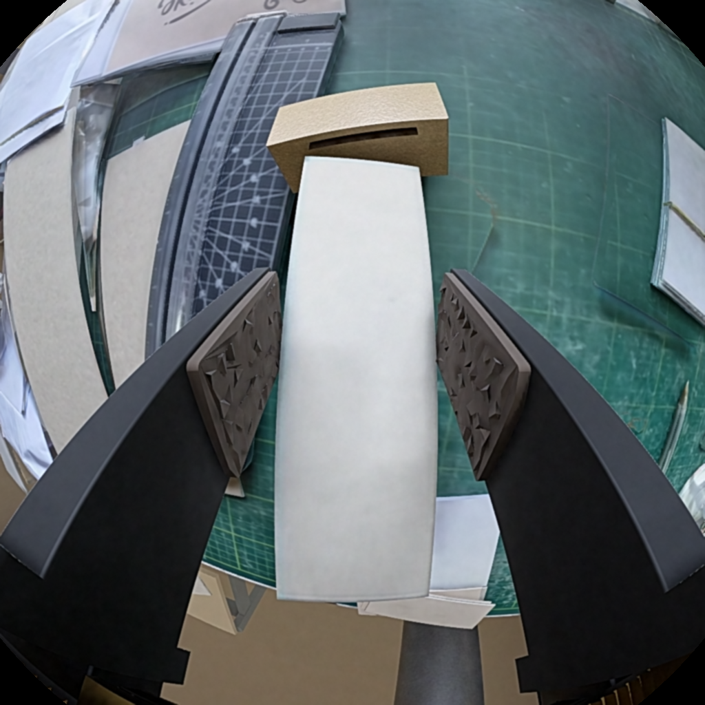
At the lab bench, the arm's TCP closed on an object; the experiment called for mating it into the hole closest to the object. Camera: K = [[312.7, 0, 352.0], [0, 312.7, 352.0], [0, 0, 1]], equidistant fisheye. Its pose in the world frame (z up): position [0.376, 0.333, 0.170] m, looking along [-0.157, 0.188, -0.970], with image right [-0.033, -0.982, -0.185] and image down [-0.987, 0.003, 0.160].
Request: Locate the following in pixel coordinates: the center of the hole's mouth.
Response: (361, 136)

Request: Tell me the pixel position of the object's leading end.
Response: (362, 161)

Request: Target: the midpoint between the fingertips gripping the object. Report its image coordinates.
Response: (360, 314)

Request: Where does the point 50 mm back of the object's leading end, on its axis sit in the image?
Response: (361, 272)

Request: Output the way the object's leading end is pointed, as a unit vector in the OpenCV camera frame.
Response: [0.02, -0.96, 0.27]

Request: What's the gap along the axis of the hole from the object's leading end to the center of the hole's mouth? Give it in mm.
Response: 11.1 mm

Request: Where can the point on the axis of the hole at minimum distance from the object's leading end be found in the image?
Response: (360, 153)

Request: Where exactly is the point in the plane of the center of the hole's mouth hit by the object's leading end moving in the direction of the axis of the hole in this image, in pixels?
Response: (362, 144)

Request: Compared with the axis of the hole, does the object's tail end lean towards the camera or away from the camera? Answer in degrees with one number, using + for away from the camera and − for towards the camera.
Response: -0.1

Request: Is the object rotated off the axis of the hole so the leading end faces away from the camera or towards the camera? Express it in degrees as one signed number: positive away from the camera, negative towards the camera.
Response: 0.1

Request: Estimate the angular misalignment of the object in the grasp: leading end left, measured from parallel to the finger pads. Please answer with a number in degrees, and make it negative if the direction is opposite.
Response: -0.2

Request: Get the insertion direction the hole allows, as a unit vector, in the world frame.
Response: [0.91, 0.02, -0.41]

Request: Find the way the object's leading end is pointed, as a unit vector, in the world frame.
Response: [0.91, 0.03, -0.42]

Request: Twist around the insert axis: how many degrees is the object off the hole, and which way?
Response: 17.2°, clockwise

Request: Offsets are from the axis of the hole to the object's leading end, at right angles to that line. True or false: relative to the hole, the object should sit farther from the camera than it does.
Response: False

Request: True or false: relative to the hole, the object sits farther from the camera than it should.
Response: True

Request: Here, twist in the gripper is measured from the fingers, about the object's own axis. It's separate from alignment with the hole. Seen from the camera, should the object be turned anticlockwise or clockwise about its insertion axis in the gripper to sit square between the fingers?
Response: Anticlockwise

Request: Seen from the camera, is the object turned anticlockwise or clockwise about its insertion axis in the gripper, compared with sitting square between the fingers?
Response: Clockwise
